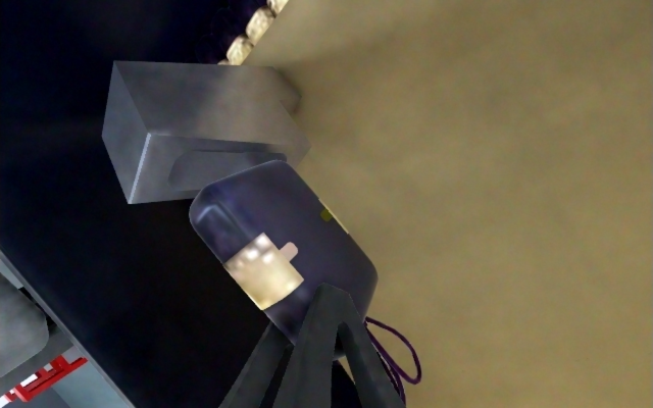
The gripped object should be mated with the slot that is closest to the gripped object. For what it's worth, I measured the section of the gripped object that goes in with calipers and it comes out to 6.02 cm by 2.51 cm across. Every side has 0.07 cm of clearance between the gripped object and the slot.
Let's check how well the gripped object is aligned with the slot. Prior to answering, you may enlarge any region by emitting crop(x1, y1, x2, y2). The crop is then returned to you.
crop(70, 8, 470, 408)
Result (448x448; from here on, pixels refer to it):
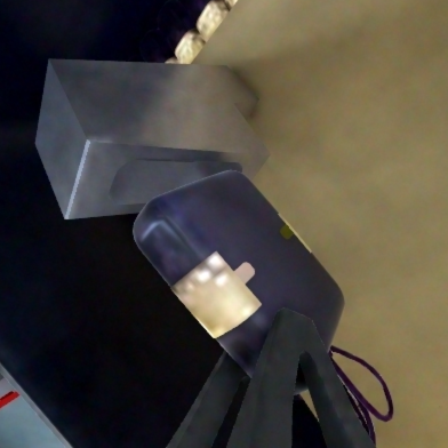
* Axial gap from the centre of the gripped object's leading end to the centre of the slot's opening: 9.5 mm
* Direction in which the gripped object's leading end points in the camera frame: [-0.64, -0.77, 0.00]
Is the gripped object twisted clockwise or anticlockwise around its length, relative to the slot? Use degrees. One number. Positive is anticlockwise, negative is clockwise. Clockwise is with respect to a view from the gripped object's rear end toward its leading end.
-3
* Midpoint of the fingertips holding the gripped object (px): (270, 326)
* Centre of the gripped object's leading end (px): (186, 190)
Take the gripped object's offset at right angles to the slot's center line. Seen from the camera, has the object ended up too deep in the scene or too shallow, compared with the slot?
Too shallow
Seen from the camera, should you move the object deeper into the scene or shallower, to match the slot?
Deeper
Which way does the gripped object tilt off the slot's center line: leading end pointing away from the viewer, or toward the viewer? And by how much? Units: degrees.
18° toward
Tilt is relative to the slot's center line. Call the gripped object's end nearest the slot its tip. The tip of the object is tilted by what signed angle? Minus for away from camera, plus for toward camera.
+18°
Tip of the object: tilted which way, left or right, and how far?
10° to the left
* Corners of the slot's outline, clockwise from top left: (121, 157), (248, 162), (224, 197), (103, 206)
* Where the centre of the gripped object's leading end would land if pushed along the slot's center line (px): (176, 173)
